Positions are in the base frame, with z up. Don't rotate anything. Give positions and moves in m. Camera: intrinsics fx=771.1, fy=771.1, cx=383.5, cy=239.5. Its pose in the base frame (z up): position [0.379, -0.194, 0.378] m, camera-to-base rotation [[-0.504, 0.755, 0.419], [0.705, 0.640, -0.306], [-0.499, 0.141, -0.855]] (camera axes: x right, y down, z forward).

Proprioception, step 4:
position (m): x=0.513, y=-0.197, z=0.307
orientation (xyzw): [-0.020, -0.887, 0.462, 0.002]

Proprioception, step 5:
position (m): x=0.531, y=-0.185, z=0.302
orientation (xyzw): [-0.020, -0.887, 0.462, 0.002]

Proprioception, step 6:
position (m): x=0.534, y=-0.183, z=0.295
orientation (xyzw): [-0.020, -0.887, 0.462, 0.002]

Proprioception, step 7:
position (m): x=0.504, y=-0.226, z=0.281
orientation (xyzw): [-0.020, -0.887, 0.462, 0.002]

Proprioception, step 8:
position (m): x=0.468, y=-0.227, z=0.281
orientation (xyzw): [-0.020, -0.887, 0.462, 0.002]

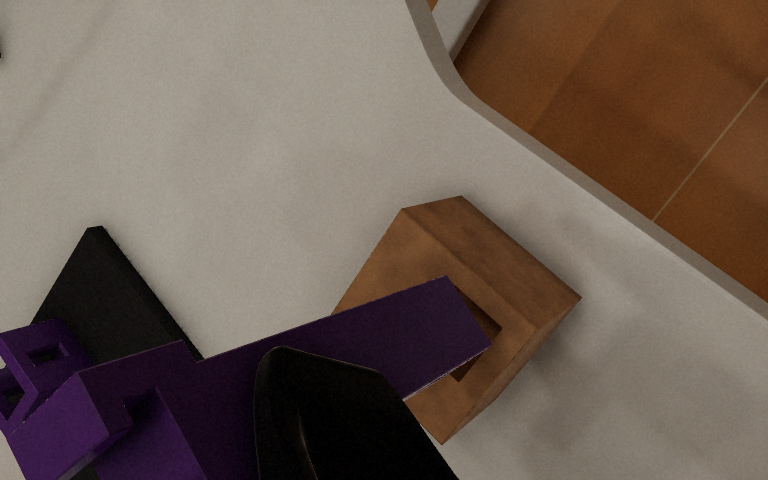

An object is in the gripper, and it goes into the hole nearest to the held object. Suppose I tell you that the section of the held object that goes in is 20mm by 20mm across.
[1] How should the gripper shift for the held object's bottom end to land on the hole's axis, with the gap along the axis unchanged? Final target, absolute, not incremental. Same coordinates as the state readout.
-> x=0.475, y=-0.228, z=0.281
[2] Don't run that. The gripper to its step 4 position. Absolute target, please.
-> x=0.513, y=-0.197, z=0.307
